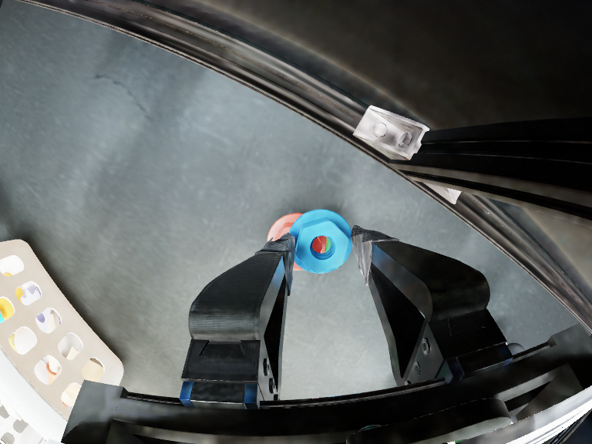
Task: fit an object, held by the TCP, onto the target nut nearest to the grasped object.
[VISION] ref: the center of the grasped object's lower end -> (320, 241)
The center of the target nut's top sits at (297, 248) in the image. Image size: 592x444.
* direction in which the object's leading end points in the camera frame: [-0.01, -0.16, 0.99]
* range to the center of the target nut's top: 16.0 cm
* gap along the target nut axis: 4.1 mm
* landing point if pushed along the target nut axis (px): (319, 239)
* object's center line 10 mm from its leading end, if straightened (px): (322, 247)
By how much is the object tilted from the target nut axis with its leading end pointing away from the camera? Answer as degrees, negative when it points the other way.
3.7
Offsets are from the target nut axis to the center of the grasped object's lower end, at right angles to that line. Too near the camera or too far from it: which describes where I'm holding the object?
Too near the camera.
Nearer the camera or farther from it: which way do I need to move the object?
Farther from it.
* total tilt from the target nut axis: 3.8 deg
